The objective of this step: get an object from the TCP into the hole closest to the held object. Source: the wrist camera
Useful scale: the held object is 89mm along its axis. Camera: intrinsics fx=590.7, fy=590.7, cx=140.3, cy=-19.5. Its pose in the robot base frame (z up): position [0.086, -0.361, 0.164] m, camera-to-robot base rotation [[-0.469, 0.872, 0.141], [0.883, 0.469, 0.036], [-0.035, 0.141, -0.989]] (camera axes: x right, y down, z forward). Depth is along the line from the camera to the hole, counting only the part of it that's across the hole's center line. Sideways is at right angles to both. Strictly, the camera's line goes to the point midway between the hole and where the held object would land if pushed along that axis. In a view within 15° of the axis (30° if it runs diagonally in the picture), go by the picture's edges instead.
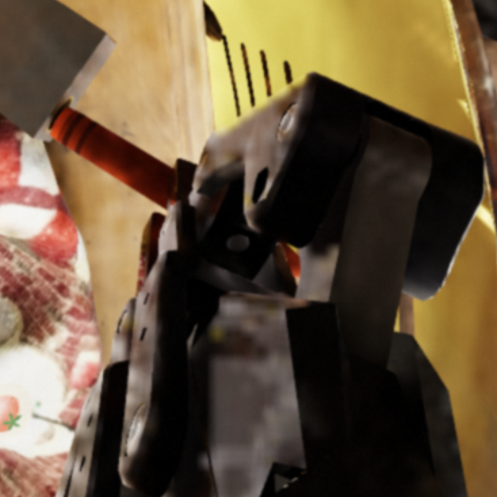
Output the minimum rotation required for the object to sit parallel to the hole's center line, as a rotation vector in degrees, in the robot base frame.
[1, 2, -5]
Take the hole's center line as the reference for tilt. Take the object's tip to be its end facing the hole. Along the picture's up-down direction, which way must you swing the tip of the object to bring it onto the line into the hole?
Upward
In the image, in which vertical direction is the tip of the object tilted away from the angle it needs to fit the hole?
Down
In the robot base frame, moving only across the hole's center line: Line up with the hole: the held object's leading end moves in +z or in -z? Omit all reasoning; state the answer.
-z
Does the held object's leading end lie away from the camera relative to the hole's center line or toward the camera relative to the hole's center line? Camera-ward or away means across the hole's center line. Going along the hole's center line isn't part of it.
toward
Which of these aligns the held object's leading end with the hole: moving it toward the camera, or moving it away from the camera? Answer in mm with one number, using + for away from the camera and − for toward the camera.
5.2
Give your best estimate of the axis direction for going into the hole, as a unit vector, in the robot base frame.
[0.00, -0.92, -0.39]
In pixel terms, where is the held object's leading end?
(59, 120)
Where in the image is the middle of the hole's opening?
(60, 114)
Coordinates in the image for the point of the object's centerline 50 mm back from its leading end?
(189, 200)
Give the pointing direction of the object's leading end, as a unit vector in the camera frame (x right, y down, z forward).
[-0.85, -0.41, 0.34]
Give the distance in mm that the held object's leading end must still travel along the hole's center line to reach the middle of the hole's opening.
2.9 mm
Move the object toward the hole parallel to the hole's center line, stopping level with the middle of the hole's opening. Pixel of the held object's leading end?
(52, 115)
